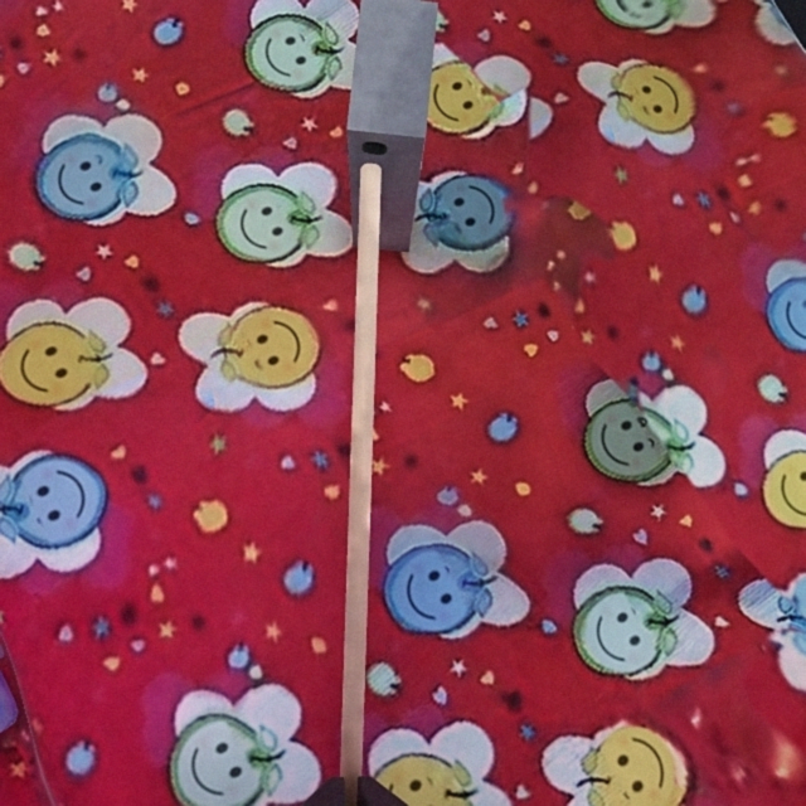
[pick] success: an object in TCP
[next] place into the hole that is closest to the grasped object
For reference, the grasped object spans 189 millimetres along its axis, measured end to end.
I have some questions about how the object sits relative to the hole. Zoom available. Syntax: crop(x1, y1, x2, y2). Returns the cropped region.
crop(270, 80, 490, 300)
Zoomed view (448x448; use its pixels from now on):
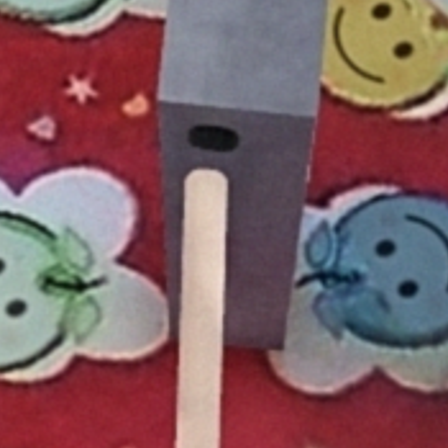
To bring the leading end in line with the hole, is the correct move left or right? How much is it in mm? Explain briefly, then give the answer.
Leading end at (206, 177), hole at (213, 138)
Gap along the axis ≈ 6.0 mm
Pushed straight in, it lands at (211, 128)
Its miss has a component of 2.9 px left
Scale that way ≈ 8.81 px/mm
Offset = 2.9 / 8.81 = 0.3 mm
=> 0.3 mm right
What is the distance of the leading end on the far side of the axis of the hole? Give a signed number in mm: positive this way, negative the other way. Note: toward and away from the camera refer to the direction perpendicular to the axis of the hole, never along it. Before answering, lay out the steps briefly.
Leading end at (206, 177), hole at (213, 138)
Gap along the axis ≈ 6.0 mm
Pushed straight in, it lands at (211, 128)
Its miss has a component of 10.1 px toward the camera
Scale that way ≈ 4.29 px/mm
Offset = 10.1 / 4.29 = 2.4 mm
=> -2.4
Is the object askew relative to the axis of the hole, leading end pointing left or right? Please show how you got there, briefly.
Leading end at (206, 177)
30 mm back along its center line: (197, 434)
If it were straight, that would be at (179, 433)
The difference has a component of 18.1 px right
At about 9.18 px/mm, that's 18.1 / 9.18 = 2.0 mm
Its rear end leans asin(2.0 / 30) = 4° that way, so its leading end points left
=> Left
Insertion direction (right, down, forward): [0.09, -0.98, 0.18]
